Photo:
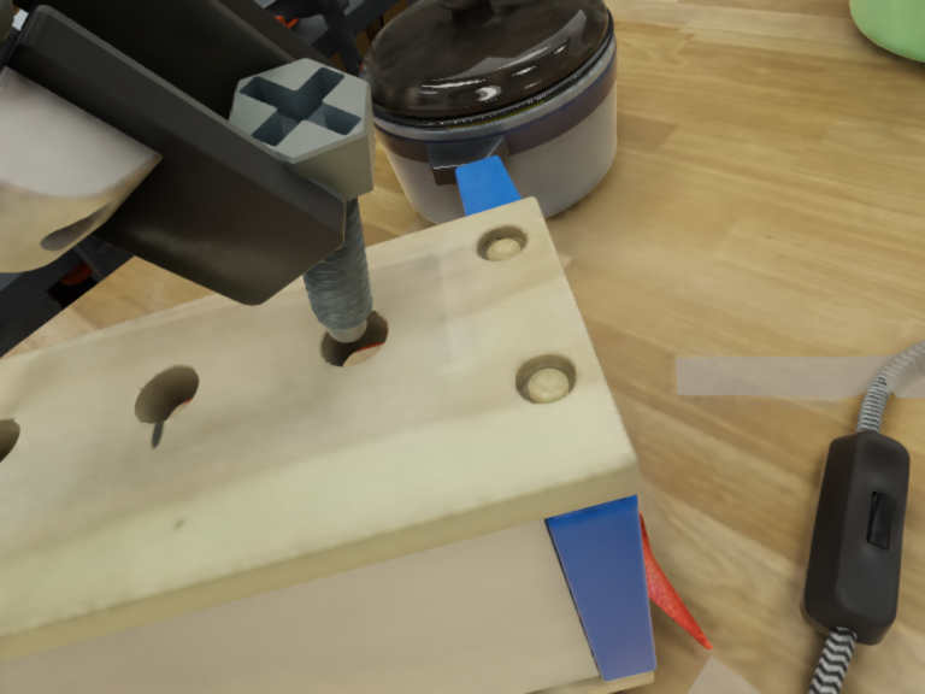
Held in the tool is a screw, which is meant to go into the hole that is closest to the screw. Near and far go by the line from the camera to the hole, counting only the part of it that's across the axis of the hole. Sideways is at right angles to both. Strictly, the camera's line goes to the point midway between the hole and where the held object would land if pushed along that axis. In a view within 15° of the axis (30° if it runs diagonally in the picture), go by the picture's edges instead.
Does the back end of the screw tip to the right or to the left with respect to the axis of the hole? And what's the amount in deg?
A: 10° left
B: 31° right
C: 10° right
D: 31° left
C

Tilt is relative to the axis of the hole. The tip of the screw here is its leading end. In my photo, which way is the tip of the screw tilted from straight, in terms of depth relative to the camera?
Away from the camera

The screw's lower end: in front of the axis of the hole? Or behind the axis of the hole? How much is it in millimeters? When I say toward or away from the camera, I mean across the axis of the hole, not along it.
0.5 mm in front

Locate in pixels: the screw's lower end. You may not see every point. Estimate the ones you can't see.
(347, 327)

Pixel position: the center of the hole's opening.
(353, 337)

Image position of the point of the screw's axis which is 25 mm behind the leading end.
(329, 242)

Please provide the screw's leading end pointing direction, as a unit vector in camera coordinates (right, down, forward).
[-0.03, 0.52, 0.86]

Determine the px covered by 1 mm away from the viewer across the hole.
3.5

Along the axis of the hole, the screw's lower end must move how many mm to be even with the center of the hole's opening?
3.6 mm

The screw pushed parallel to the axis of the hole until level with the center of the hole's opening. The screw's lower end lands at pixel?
(354, 339)

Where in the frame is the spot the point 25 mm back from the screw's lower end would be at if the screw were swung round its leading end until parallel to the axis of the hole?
(290, 228)

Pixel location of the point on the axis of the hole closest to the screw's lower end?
(346, 325)
